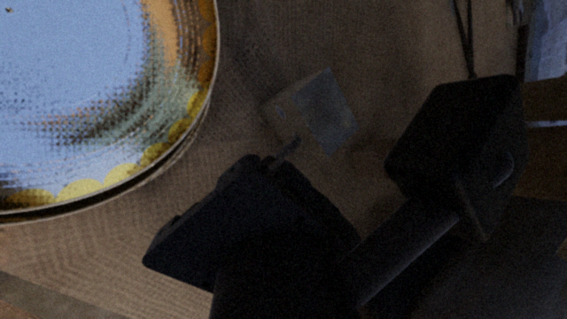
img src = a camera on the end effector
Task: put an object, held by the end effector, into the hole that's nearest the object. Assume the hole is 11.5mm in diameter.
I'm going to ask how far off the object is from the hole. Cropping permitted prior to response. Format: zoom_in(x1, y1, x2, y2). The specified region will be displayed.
zoom_in(240, 100, 340, 200)
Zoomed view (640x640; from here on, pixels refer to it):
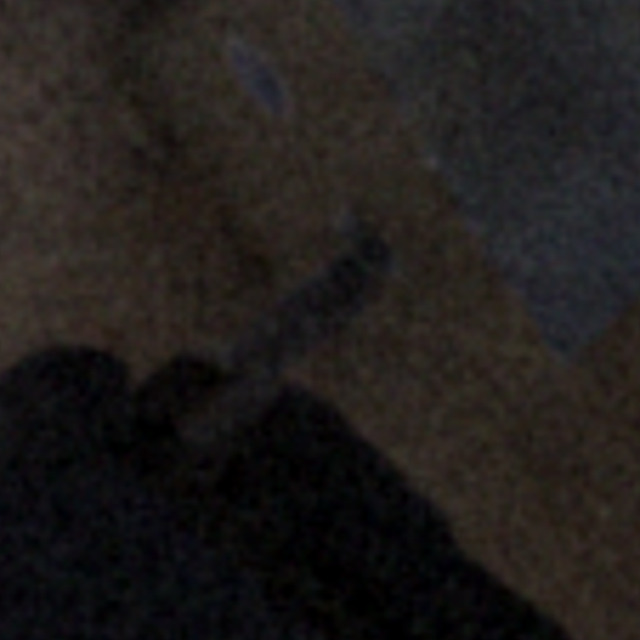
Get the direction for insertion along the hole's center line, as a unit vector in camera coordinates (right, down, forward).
[0.72, -0.65, 0.24]
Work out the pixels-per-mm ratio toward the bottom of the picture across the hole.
6.7
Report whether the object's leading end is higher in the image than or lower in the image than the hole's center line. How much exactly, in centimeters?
0.29 cm lower
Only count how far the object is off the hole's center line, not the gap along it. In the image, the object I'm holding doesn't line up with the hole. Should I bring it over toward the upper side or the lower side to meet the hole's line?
upper
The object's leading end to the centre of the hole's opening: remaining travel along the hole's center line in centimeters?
0.30 cm
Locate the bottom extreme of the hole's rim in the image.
(393, 272)
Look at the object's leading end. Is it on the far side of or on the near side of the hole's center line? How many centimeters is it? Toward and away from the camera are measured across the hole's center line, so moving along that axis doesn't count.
Can't tell exactly from this view: somewhere between 0.60 cm to the near side and 0.50 cm to the far side. A closer look or another angle would help.
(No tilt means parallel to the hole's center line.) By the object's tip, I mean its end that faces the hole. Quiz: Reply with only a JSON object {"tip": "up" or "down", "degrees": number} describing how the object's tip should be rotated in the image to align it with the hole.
{"tip": "up", "degrees": 4}
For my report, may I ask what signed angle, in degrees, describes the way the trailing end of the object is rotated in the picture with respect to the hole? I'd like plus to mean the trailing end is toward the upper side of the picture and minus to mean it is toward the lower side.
+4°
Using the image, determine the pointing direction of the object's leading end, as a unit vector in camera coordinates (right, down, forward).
[0.79, -0.61, 0.07]
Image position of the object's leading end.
(366, 271)
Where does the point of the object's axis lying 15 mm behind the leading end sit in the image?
(287, 332)
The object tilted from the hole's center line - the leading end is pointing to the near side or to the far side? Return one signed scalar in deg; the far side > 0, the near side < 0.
-10
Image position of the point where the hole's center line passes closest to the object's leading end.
(353, 256)
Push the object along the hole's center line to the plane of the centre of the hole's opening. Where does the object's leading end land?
(380, 258)
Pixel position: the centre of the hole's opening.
(367, 243)
